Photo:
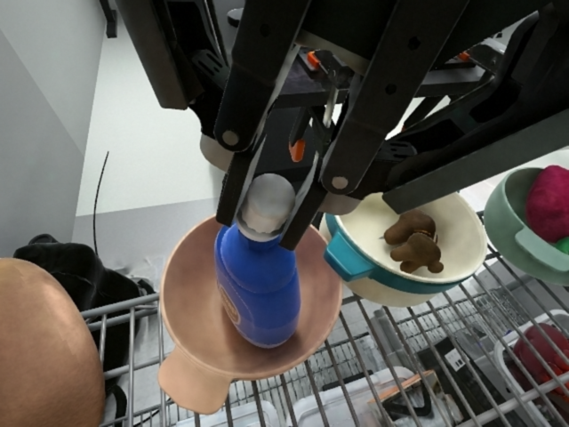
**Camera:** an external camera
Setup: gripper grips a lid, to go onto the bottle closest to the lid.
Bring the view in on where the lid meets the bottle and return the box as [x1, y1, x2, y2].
[200, 140, 320, 260]
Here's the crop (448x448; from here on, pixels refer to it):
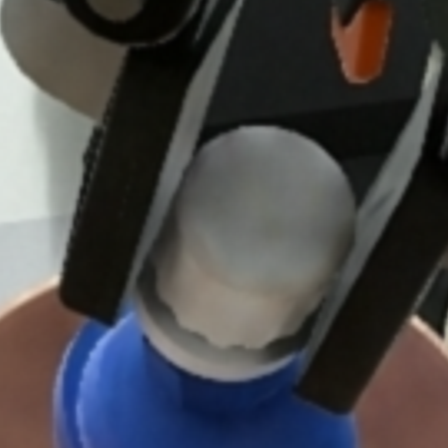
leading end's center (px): (228, 286)
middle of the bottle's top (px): (217, 317)
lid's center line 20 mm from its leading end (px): (262, 224)
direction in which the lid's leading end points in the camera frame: [-0.26, 0.34, 0.90]
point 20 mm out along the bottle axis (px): (215, 216)
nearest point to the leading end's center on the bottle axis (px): (216, 281)
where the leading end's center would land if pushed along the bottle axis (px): (228, 322)
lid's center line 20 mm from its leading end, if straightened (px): (228, 175)

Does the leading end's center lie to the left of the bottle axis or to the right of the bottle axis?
right

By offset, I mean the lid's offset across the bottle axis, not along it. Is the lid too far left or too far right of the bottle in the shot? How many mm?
Right, 1.5 mm

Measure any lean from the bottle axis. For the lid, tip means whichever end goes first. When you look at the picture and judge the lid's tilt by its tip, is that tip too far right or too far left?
The tip is too far left.

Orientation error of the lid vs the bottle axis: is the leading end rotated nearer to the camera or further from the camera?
further

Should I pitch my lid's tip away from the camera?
No.
